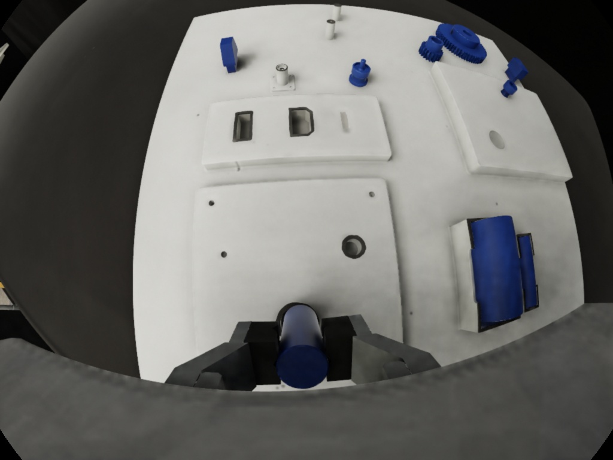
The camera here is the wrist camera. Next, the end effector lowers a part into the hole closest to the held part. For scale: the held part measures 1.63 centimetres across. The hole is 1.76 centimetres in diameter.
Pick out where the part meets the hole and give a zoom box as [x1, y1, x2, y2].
[240, 260, 360, 380]
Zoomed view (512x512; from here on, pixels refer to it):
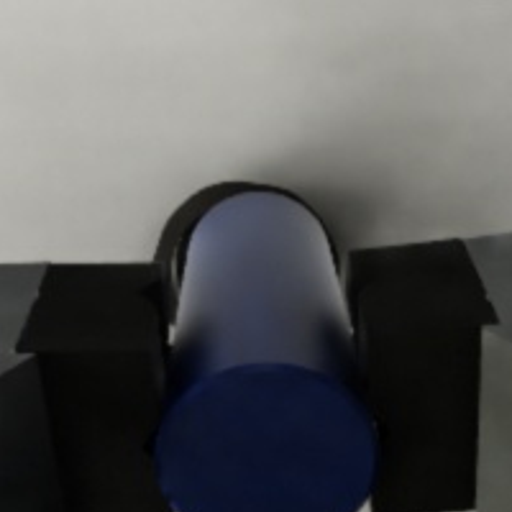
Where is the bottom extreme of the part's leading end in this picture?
(258, 322)
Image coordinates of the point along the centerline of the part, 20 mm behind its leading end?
(261, 319)
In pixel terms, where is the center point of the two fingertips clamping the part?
(259, 317)
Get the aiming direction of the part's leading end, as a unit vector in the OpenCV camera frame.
[-0.04, 0.04, 1.00]
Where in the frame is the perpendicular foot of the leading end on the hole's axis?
(246, 277)
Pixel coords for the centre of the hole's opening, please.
(246, 273)
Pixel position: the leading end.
(258, 257)
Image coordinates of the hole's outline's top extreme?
(246, 199)
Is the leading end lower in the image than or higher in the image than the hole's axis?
higher
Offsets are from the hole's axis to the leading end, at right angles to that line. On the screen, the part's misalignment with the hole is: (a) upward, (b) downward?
(a) upward
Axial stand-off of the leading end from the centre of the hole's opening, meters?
Can't tell exactly from nearly end-on: about 0.0000 to 0.0130 m. A side view would settle it.
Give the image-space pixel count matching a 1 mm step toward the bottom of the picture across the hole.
8.2
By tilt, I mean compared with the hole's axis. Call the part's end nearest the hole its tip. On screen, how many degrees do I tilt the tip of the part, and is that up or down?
10°, down
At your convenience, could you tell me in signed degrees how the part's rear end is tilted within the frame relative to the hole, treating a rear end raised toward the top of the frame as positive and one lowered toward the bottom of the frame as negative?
-10°
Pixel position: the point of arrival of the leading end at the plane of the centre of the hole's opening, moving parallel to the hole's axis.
(258, 254)
